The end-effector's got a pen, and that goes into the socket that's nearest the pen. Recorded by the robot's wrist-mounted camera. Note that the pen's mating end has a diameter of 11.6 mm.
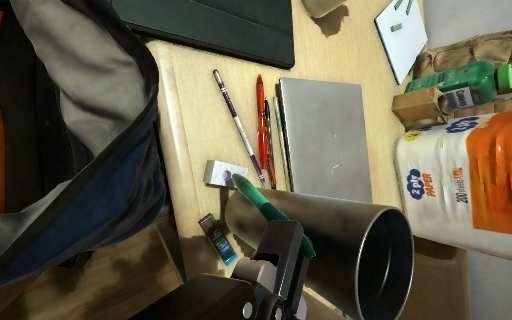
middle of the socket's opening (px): [226, 175]
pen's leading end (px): [234, 175]
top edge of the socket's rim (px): [227, 170]
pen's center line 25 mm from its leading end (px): [241, 182]
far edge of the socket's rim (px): [231, 175]
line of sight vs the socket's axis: 24.7°
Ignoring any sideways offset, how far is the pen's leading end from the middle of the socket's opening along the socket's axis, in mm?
Can't tell exactly at this size: probably 1 to 27 mm. A closer look would settle it.
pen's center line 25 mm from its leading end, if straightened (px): [245, 177]
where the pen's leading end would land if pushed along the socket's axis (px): [227, 175]
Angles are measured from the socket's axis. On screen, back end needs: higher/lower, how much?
Higher, 14.3°
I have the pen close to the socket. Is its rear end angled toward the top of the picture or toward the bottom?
Bottom
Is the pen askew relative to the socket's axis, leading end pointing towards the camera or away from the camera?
away
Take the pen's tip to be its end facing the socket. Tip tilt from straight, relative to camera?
8.8° away from the camera.
